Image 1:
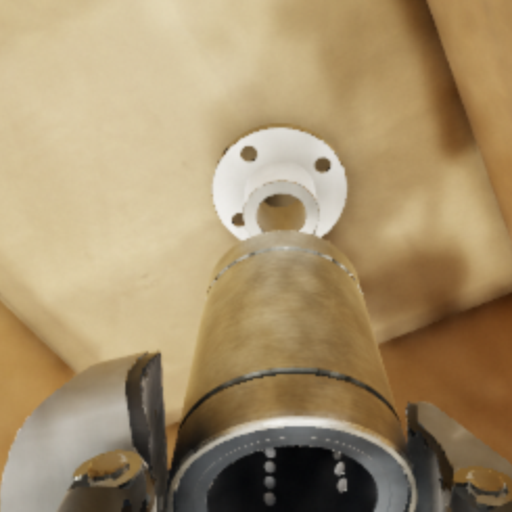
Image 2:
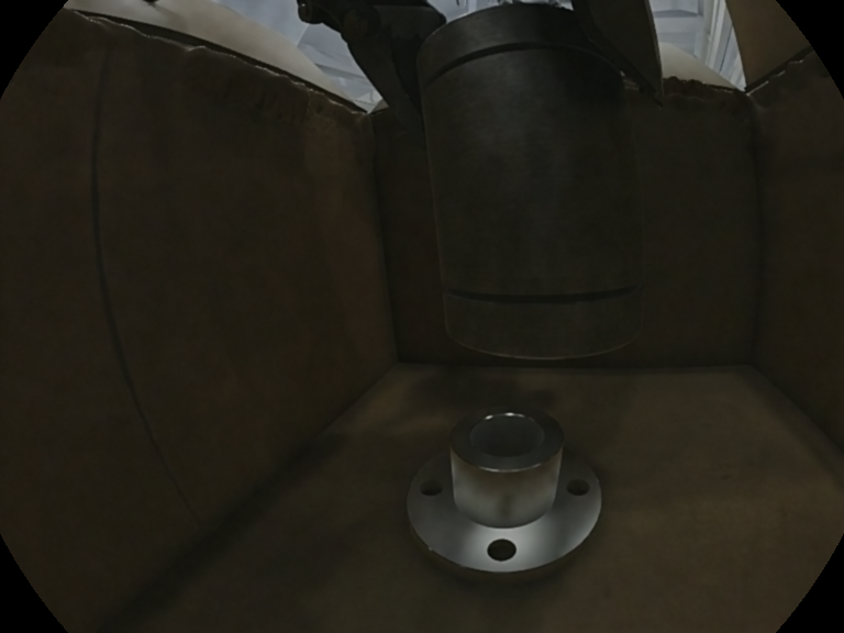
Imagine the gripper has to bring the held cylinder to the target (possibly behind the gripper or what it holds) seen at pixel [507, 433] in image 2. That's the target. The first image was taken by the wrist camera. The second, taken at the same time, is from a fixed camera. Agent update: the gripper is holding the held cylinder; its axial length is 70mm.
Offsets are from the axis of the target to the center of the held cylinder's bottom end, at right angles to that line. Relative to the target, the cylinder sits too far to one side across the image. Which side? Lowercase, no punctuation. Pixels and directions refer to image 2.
right

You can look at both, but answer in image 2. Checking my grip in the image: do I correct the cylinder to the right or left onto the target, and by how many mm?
Left, 9.0 mm

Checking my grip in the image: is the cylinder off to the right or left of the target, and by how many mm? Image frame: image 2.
Right, 9.0 mm

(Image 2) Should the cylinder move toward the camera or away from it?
toward
